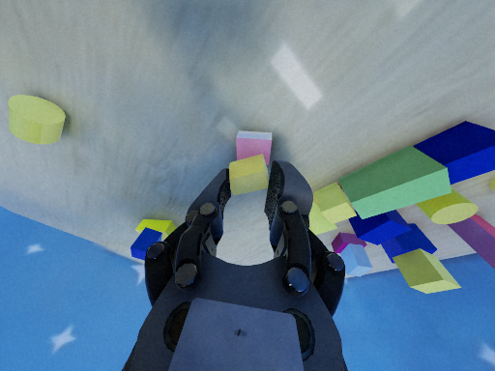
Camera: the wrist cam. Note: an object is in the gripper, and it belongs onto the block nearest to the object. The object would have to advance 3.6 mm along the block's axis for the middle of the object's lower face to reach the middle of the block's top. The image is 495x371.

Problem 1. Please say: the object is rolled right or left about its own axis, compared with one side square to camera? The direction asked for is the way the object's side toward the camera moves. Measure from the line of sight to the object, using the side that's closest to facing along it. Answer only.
left

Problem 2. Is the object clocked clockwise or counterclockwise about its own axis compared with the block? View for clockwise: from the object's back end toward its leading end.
counterclockwise

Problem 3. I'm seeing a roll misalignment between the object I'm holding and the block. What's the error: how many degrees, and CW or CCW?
19.3° CCW

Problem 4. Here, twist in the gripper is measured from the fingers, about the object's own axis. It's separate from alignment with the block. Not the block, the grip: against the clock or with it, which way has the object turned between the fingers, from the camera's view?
against

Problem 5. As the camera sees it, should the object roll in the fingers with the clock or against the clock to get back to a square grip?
with the clock

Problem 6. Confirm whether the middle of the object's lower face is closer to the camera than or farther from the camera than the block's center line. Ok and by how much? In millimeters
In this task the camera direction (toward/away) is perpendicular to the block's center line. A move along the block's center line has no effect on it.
farther, 12.9 mm

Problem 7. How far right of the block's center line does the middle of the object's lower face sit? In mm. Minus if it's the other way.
-1.3

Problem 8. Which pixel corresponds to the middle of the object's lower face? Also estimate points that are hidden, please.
[248, 166]

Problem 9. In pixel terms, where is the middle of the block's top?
[253, 151]

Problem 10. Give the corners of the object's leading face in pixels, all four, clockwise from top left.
[230, 162], [262, 153], [267, 169], [236, 177]

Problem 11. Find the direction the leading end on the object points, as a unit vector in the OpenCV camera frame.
[0.04, -0.63, 0.77]

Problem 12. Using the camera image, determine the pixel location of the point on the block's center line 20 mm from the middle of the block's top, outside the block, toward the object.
[250, 164]

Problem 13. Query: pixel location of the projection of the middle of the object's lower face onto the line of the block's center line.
[252, 153]

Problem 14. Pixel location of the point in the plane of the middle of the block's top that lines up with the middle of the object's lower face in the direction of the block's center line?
[249, 164]
